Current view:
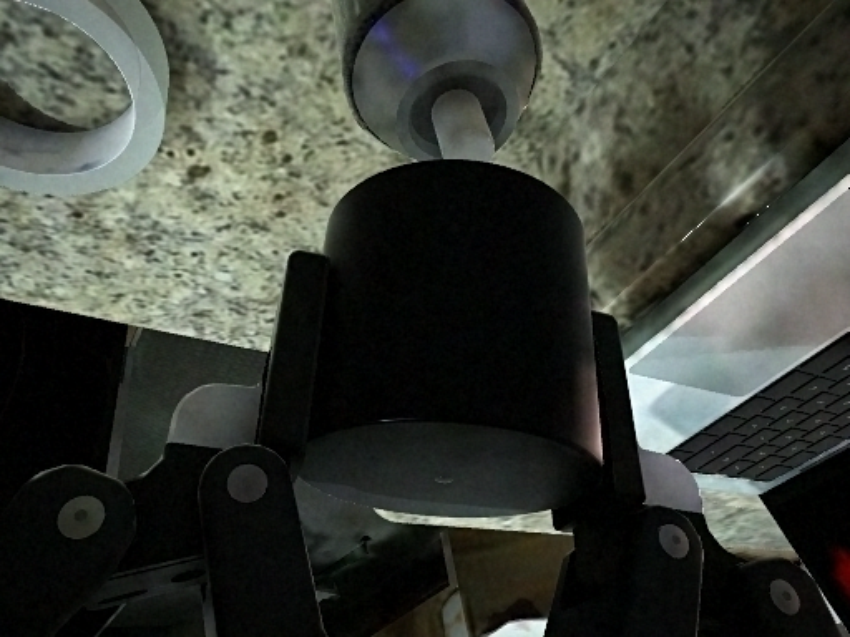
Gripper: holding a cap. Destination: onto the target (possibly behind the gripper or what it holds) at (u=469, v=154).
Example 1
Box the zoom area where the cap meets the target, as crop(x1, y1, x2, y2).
crop(250, 70, 680, 500)
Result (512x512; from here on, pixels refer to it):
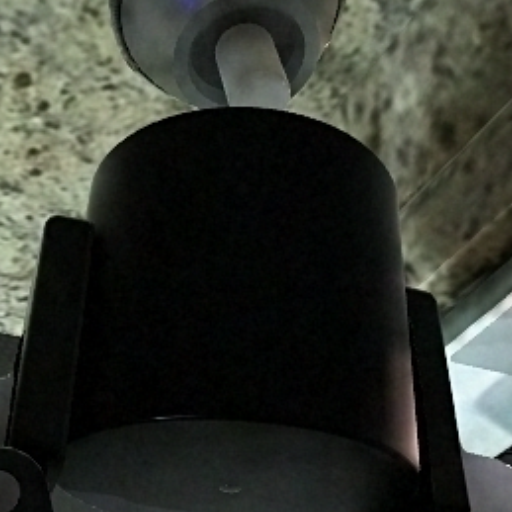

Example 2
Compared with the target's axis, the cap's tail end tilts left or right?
left

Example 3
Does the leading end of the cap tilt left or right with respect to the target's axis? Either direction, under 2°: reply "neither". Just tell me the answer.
right

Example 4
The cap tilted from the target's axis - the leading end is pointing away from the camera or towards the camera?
towards

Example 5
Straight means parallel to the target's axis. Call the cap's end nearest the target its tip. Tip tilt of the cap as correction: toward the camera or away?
As correction, the tip should be tilted 4° away from the camera.

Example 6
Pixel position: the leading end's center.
(242, 214)

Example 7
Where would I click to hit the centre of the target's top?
(261, 101)

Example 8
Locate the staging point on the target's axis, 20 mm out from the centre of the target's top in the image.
(284, 172)

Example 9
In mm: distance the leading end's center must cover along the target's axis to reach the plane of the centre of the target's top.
27.0 mm

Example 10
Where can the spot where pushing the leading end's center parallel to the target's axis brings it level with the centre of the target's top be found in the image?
(215, 114)

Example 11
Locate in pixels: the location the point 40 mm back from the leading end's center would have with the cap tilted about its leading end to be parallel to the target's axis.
(297, 420)
